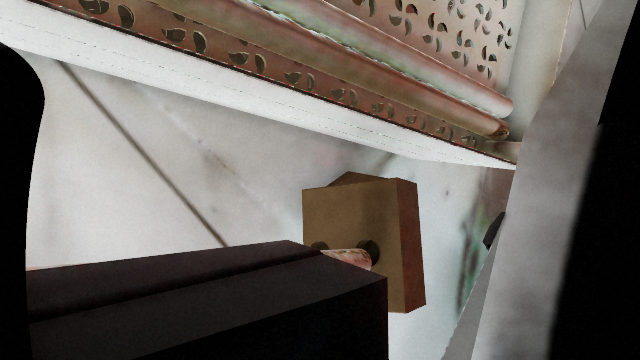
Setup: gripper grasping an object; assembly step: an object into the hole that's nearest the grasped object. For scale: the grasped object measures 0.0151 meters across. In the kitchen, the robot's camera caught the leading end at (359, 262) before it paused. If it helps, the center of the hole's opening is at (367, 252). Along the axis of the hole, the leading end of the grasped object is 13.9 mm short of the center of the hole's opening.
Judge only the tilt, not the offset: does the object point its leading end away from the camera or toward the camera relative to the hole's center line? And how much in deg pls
away, 1.1°
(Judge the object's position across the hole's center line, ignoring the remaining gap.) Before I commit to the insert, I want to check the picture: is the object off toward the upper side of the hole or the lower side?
It's off toward the lower side in the picture.
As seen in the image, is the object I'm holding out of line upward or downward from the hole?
downward
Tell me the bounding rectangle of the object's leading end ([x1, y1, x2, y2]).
[347, 248, 371, 276]
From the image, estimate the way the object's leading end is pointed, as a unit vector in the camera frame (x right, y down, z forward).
[0.54, 0.12, 0.83]
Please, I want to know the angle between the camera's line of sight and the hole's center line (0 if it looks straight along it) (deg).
27.0°
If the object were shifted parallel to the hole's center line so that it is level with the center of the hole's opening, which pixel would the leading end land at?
(370, 260)
